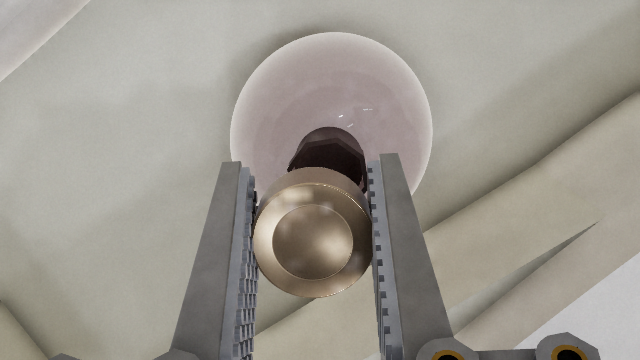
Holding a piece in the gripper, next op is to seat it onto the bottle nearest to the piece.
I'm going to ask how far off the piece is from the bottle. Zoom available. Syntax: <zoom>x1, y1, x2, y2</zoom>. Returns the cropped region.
<zoom>190, 90, 420, 320</zoom>
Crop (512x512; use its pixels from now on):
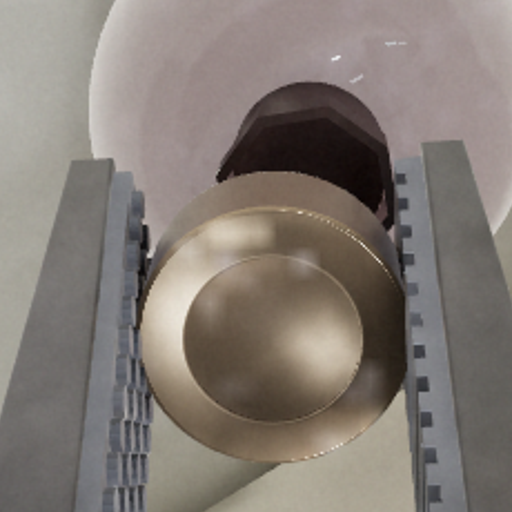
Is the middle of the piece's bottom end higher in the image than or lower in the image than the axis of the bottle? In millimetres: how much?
6.3 mm lower
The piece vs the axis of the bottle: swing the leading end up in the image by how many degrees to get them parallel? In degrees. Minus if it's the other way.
-4.3
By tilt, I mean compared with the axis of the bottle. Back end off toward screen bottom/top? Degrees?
Toward screen bottom, 4.3°
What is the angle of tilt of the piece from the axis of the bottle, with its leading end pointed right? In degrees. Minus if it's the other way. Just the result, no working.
-0.9
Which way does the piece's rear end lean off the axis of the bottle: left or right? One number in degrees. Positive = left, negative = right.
-0.9
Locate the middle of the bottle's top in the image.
(307, 196)
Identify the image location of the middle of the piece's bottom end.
(276, 292)
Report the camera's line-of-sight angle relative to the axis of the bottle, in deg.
12.5
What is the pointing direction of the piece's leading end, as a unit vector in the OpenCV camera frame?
[0.01, -0.29, 0.96]
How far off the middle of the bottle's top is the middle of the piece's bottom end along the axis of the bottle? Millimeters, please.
Unclear from nearly end-on: roughly 7 to 27 mm. A look from the side would settle it.
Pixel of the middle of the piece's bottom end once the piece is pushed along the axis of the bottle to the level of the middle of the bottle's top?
(282, 243)
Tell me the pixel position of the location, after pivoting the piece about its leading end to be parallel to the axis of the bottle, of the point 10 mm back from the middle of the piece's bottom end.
(272, 318)
